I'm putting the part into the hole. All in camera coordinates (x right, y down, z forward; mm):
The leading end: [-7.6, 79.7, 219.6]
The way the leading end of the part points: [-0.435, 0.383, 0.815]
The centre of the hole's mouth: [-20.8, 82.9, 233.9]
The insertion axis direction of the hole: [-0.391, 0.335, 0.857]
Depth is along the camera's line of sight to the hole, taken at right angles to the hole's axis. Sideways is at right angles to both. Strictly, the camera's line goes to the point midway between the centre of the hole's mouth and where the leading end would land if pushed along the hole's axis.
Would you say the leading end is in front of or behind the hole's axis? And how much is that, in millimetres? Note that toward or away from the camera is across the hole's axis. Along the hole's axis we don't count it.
behind, 6.2 mm
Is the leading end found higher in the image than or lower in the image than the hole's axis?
lower
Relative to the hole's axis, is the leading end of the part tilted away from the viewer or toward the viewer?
toward
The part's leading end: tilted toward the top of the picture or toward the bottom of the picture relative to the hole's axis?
down
